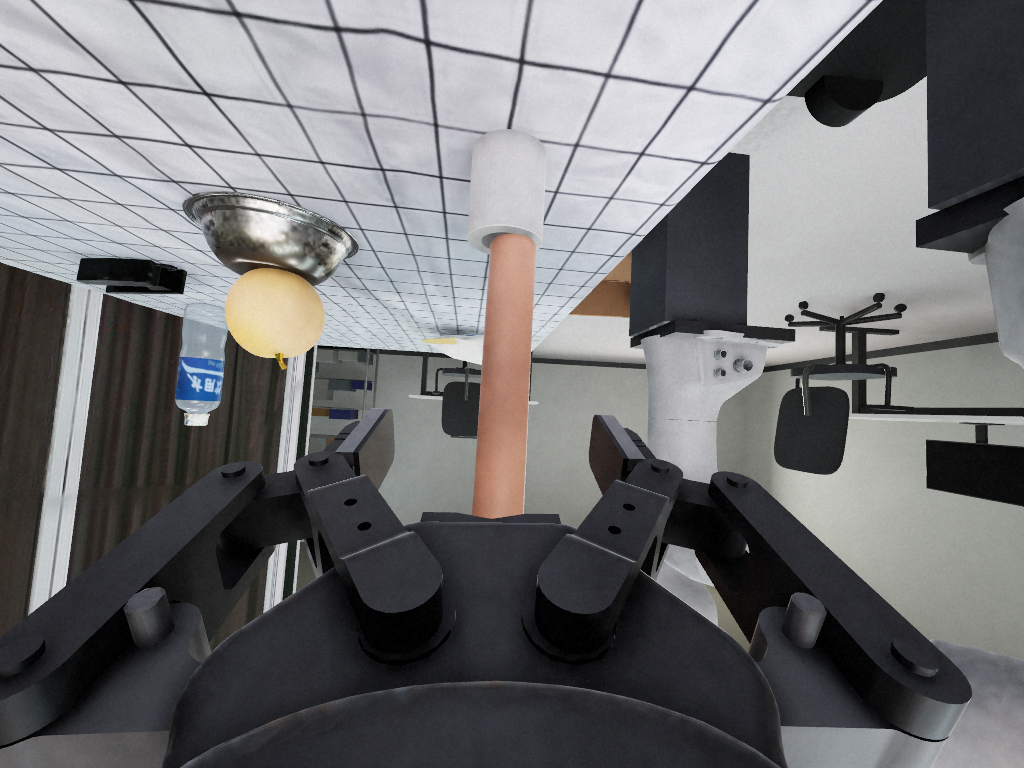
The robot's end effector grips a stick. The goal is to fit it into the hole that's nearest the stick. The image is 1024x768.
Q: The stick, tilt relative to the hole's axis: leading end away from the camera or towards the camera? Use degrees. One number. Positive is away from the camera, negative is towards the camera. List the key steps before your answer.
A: If it were straight, the stick would be seen about 67° from end-on
It's seen about 61° from end-on
Its tail end leans 67 - 61 = 6° towards the camera, so its leading end points away from the camera
So: +6

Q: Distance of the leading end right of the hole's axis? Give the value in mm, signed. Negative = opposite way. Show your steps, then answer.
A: Leading end at (513, 244), hole at (504, 242)
Gap along the axis ≈ 2.8 mm
Pushed straight in, it lands at (513, 239)
Its miss has a component of 8.7 px right
Scale that way ≈ 1.75 px/mm
Offset = 8.7 / 1.75 = 5.0 mm
So: +5.0

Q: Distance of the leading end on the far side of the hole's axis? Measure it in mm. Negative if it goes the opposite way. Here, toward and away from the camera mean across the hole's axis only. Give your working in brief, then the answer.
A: Leading end at (513, 244), hole at (504, 242)
Gap along the axis ≈ 2.8 mm
Pushed straight in, it lands at (513, 239)
Its miss has a component of 3.7 px towards the camera
Scale that way ≈ 0.73 px/mm
Offset = 3.7 / 0.73 = 5.1 mm
So: -5.1
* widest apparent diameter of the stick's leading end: 45 px
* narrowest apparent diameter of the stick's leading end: 23 px
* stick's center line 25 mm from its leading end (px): (511, 286)
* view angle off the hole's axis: 67°
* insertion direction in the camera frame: [0.05, -1.00, 0.06]
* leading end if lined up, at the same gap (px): (504, 247)
